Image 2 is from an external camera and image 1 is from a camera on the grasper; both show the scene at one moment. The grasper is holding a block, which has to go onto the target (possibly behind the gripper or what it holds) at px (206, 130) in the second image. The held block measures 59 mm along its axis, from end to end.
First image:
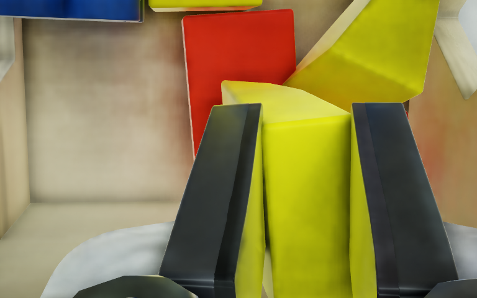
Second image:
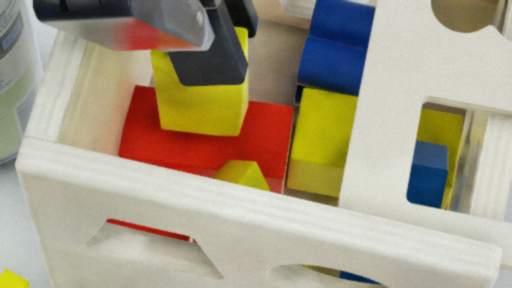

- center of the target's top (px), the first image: [246, 127]
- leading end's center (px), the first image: [253, 137]
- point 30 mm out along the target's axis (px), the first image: [264, 150]
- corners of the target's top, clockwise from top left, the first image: [181, 15], [294, 7], [304, 227], [201, 238]
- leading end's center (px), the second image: [204, 116]
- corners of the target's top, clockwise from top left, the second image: [130, 82], [294, 105], [284, 178], [117, 155]
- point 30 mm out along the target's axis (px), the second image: [206, 94]
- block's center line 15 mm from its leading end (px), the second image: [203, 99]
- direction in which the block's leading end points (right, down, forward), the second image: [-0.01, 0.38, 0.92]
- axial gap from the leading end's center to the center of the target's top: 12 mm
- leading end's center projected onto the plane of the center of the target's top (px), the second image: [204, 130]
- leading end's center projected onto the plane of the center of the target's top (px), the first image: [247, 129]
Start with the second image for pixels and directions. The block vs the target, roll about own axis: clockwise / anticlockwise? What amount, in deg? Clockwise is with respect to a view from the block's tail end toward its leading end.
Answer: 1° anticlockwise
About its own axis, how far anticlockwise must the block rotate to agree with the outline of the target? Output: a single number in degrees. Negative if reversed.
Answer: -1
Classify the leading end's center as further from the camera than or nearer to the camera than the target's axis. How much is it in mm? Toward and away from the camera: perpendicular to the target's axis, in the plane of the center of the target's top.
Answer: 0 mm
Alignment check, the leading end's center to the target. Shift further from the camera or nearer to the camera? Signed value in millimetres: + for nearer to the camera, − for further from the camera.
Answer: 0
